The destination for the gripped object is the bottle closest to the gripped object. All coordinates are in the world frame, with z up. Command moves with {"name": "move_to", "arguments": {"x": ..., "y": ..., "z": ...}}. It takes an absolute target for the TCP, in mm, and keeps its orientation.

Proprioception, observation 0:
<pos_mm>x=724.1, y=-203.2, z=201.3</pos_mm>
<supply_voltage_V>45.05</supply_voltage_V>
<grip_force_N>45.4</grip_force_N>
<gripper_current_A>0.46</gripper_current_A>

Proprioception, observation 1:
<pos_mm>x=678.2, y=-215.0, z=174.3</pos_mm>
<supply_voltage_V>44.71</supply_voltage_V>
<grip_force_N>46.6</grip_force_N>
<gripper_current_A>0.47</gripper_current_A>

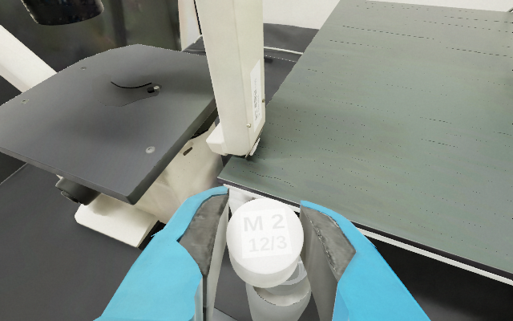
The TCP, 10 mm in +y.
{"name": "move_to", "arguments": {"x": 678.2, "y": -205.0, "z": 174.3}}
